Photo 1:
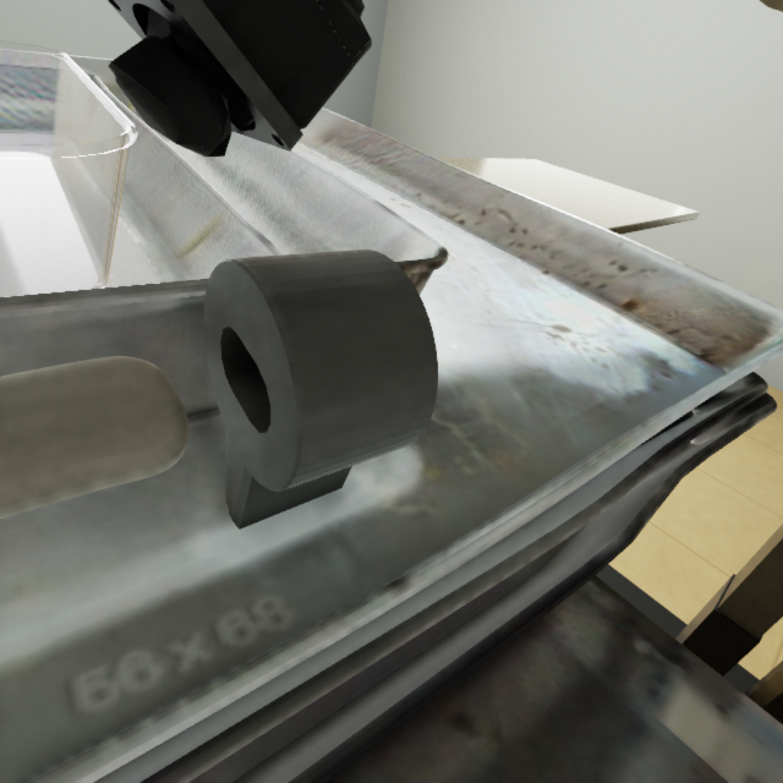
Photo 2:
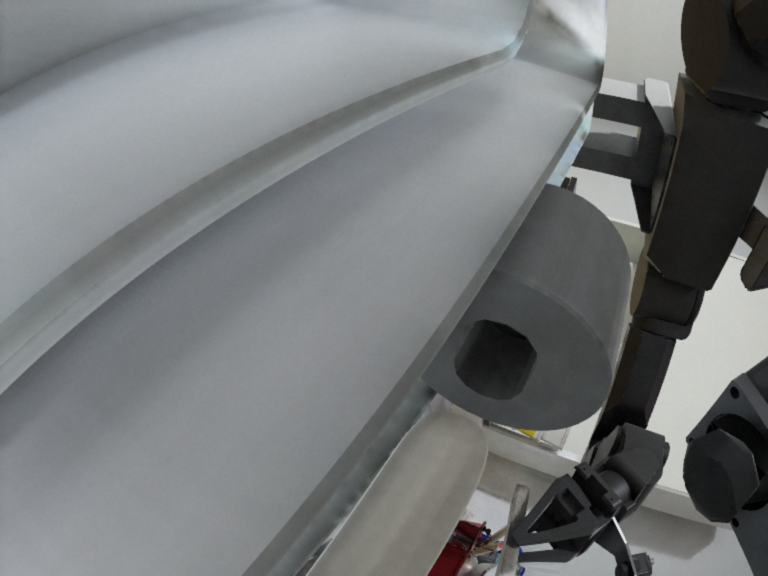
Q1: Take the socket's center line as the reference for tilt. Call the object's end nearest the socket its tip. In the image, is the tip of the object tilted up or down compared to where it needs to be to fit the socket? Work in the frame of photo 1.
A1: up
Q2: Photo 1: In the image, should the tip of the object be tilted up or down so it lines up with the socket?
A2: down
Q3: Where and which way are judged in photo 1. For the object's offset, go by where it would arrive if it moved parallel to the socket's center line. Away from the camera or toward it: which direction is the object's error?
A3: Toward the camera.
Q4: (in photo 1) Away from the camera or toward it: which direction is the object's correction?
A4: Away from the camera.
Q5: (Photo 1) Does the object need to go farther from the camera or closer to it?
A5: Farther from the camera, by 2.0 mm.
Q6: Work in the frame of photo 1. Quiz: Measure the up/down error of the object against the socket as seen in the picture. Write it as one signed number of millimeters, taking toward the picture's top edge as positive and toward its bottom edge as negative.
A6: -2.0 mm
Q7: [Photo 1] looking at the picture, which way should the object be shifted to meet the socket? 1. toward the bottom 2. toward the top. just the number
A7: 2
